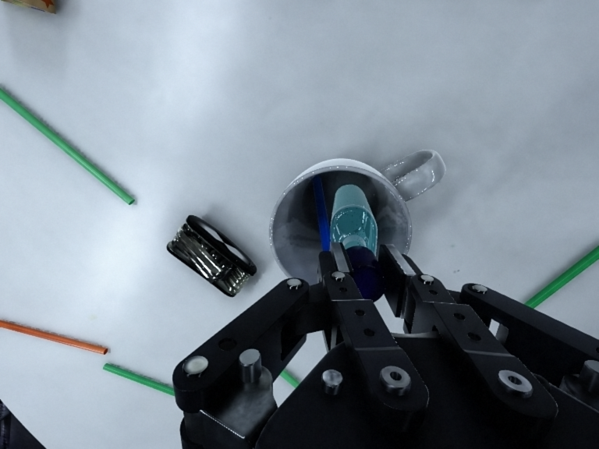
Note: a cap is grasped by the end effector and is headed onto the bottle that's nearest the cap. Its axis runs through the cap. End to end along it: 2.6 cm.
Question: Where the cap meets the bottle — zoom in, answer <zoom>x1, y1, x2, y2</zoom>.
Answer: <zoom>310, 200, 410, 300</zoom>
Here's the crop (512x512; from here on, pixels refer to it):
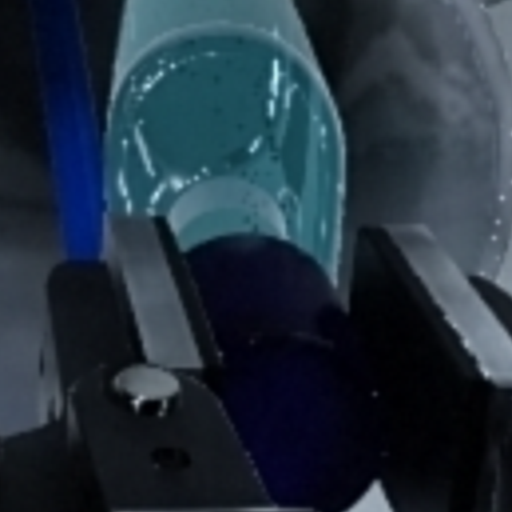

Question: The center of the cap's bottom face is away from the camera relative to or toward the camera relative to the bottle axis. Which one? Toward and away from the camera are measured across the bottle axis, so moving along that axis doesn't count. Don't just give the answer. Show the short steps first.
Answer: Leading end at (241, 320), bottle at (225, 235)
Gap along the axis ≈ 19.3 mm
Pushed straight on, it lands at (235, 254)
Its miss has a component of 20.0 px away from the camera
Scale that way ≈ 7.26 px/mm
Offset = 20.0 / 7.26 = 2.8 mm
So: away

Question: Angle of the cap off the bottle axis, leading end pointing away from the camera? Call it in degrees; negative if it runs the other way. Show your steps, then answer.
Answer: Leading end at (241, 320)
20 mm back along its center line: (265, 409)
If it were straight, that would be at (250, 404)
The difference has a component of 5.8 px away from the camera
At about 8.66 px/mm, that's 5.8 / 8.66 = 0.7 mm
Its back end leans asin(0.7 / 20) = 2° that way, so its leading end points toward the camera
So: -2
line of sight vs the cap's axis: 28°
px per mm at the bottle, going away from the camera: 7.3
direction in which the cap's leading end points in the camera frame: [0.06, -0.34, 0.94]
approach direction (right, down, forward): [0.14, -0.31, 0.94]
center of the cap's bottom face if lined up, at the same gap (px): (231, 299)
